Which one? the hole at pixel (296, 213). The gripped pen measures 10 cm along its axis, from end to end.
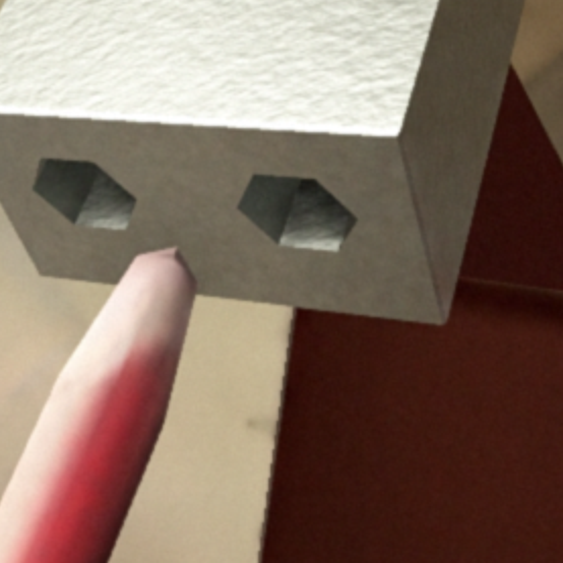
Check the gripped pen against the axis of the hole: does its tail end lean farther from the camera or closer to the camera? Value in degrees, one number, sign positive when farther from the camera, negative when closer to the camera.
3
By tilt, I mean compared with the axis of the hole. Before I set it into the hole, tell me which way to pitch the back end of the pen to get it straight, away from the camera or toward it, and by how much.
Toward the camera by 3°
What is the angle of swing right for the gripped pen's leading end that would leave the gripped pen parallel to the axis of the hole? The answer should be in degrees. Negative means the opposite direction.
-1
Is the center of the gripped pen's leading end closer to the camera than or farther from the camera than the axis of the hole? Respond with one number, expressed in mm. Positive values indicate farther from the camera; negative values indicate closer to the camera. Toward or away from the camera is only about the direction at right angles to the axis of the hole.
-4.9
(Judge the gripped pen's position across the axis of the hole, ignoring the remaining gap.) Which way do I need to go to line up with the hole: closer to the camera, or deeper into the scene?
Deeper into the scene.
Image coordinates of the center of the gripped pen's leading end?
(177, 246)
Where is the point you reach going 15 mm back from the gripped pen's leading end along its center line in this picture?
(106, 411)
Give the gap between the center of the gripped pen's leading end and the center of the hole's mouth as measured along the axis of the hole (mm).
10.5
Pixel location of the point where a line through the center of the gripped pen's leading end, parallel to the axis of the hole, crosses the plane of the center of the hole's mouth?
(216, 148)
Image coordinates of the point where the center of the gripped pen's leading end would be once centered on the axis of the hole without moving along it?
(262, 313)
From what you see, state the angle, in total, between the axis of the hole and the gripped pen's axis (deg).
4
